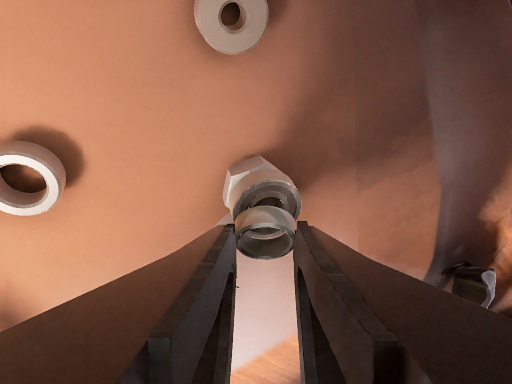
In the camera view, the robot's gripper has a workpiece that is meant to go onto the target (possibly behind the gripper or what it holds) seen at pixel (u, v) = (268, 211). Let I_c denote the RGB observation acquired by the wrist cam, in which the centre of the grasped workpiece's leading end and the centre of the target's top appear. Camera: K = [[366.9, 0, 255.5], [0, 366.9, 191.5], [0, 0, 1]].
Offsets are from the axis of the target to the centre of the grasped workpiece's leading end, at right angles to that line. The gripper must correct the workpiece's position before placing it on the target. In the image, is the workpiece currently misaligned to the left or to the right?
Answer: To the left

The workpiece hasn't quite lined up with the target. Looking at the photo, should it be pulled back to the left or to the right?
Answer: It should be pulled back to the right.

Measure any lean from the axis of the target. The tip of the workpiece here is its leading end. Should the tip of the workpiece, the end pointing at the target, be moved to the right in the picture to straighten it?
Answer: No

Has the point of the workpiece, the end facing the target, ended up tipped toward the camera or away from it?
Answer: Toward the camera

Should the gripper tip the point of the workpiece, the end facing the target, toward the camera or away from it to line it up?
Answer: Away from it
